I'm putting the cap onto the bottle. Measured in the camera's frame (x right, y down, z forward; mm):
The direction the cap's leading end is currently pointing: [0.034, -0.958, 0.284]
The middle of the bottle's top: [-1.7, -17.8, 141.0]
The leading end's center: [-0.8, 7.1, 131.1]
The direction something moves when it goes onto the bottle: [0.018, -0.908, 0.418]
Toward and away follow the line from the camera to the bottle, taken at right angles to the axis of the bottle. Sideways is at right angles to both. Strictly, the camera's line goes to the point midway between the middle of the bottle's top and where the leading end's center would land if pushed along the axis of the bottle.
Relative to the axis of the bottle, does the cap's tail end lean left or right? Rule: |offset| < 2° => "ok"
ok

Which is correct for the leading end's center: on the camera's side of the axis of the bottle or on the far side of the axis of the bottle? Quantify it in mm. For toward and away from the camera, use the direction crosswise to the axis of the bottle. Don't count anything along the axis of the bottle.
far side, 1 mm

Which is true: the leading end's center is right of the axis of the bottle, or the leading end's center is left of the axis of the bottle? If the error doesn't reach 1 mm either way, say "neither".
right

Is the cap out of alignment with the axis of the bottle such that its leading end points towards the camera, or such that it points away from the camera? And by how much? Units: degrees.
towards, 8.2°
